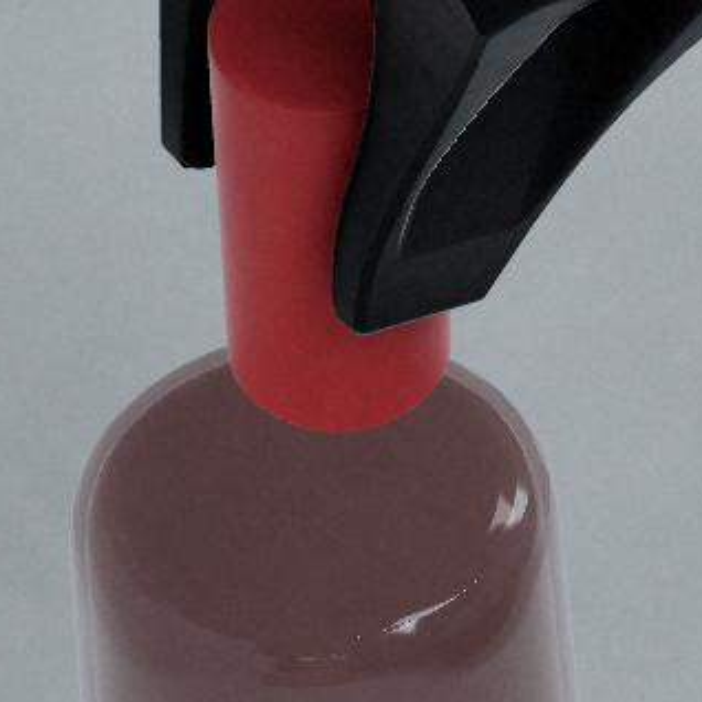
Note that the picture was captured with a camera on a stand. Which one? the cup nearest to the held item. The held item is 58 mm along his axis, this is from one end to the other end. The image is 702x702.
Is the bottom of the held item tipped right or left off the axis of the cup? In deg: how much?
1 degree left
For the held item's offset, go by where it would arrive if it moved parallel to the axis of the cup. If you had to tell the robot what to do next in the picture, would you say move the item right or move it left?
I'd say move it left.
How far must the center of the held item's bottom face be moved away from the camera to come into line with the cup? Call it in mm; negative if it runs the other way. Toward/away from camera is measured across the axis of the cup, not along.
-19.2
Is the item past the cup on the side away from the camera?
Yes
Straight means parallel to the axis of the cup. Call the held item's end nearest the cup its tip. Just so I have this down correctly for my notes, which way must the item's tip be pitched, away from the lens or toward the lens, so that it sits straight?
Toward
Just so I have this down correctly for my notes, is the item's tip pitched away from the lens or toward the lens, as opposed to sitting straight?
Away
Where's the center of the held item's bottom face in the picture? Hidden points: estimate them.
(339, 346)
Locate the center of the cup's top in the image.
(310, 477)
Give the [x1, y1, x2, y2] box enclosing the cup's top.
[86, 325, 533, 640]
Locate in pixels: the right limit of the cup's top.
(535, 459)
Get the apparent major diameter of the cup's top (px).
448
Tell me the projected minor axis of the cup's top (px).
313
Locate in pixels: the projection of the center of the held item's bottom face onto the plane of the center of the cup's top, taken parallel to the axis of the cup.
(340, 366)
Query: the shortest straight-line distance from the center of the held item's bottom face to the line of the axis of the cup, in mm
19.8
